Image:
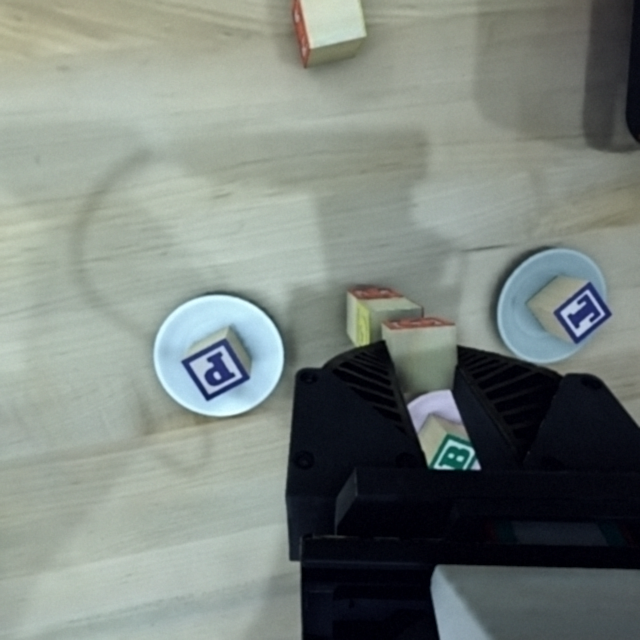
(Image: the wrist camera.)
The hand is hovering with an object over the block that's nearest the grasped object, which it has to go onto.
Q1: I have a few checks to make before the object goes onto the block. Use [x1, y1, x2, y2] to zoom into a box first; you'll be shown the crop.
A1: [340, 270, 490, 420]
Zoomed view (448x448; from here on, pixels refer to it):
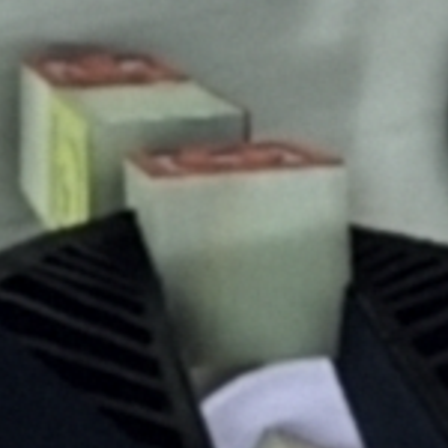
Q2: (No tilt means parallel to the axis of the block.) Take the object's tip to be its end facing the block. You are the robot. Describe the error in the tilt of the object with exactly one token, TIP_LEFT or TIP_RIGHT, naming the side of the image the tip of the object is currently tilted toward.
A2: TIP_RIGHT
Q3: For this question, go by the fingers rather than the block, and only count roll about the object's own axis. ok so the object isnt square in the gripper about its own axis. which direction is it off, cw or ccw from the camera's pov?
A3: ccw
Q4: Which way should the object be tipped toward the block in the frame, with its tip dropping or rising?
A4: rising
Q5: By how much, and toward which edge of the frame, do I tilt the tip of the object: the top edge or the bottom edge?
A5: 7° toward the top edge
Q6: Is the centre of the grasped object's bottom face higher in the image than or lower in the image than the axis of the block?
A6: Lower
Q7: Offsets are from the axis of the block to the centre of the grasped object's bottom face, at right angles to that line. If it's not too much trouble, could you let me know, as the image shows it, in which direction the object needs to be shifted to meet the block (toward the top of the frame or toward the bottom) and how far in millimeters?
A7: Toward the top of the frame, 4.5 mm
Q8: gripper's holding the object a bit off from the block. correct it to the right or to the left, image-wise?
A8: to the left
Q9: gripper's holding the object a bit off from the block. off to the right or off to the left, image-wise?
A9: to the right
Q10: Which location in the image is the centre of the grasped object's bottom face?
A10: [211, 231]
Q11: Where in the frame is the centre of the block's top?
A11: [168, 196]
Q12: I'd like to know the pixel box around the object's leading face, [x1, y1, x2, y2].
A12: [123, 139, 298, 322]
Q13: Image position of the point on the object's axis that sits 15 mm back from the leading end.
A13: [232, 248]
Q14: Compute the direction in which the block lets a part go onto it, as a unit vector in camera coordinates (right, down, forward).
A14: [-0.13, -0.24, 0.96]
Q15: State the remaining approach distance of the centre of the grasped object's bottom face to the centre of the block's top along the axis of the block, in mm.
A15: 7.3 mm
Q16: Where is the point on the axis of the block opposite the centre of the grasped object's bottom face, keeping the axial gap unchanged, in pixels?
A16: [181, 207]
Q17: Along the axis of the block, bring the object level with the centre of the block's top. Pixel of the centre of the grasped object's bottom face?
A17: [198, 219]
